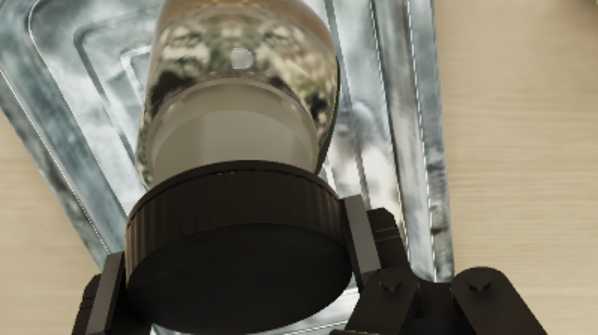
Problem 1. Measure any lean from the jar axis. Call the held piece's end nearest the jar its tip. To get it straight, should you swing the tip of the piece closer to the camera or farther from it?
farther
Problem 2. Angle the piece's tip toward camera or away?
away
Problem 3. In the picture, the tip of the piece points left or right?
left
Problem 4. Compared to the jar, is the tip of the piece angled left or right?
Left.
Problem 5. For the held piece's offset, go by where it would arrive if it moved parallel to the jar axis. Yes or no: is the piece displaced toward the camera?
Yes
